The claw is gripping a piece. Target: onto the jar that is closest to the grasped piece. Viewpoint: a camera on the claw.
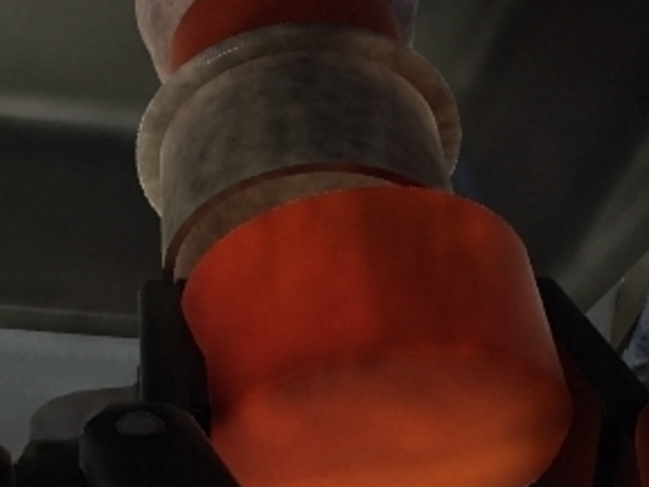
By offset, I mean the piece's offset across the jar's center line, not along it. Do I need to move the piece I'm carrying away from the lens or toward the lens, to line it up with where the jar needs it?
I need to move it toward the lens.
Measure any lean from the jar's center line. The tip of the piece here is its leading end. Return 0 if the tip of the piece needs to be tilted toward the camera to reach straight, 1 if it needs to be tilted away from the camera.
1
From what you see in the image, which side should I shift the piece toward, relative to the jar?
The left
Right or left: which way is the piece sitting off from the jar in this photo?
right
